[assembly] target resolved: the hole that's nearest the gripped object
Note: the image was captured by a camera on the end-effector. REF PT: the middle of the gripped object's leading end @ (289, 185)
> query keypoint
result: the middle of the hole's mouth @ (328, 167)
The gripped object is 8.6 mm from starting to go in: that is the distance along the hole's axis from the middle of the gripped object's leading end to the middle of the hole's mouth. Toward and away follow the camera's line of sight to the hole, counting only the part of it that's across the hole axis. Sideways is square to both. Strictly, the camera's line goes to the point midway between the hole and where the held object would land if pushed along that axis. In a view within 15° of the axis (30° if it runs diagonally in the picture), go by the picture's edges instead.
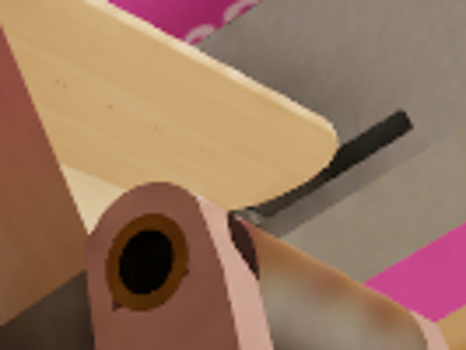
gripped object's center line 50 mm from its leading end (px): (92, 91)
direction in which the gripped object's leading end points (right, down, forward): [0.60, 0.36, 0.72]
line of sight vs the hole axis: 25°
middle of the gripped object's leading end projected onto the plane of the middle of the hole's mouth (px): (312, 198)
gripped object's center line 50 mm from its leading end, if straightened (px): (129, 95)
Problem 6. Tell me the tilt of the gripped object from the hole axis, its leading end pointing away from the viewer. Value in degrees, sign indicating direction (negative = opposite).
-6
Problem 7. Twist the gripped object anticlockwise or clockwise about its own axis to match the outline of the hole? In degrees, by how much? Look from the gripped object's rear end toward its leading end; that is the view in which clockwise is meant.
anticlockwise, 7°
